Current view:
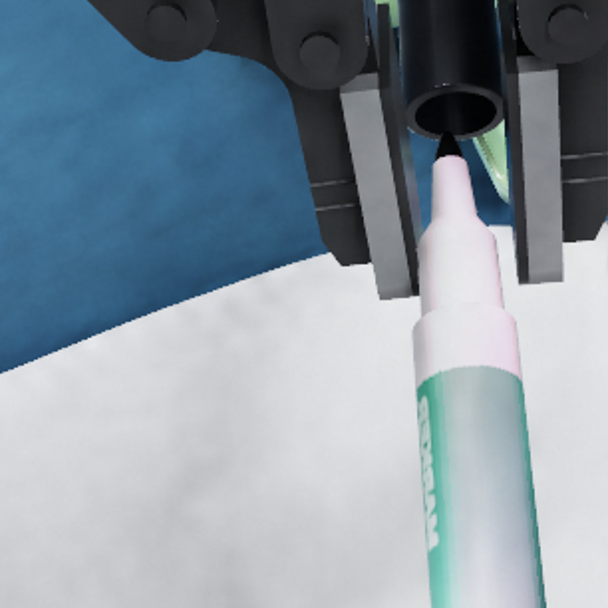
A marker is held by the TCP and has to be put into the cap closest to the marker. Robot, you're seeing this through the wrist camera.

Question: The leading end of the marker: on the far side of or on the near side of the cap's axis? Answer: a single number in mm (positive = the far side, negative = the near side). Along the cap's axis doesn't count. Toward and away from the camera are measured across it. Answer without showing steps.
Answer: 0.4
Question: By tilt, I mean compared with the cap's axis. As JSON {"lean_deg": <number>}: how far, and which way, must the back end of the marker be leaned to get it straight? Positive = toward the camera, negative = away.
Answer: {"lean_deg": -7}
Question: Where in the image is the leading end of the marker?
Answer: (447, 134)
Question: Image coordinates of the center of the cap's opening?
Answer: (455, 114)
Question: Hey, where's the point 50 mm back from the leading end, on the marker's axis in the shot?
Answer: (473, 430)
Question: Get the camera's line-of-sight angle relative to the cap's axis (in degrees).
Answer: 59°
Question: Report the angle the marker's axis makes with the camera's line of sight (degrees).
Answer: 52°
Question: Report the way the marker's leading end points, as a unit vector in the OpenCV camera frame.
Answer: [-0.07, -0.90, 0.43]
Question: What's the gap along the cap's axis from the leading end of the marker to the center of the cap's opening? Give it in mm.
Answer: 3.0 mm
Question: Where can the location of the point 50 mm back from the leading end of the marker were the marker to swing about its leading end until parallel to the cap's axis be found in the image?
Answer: (473, 448)
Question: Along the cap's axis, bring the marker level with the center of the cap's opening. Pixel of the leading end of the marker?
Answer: (445, 116)
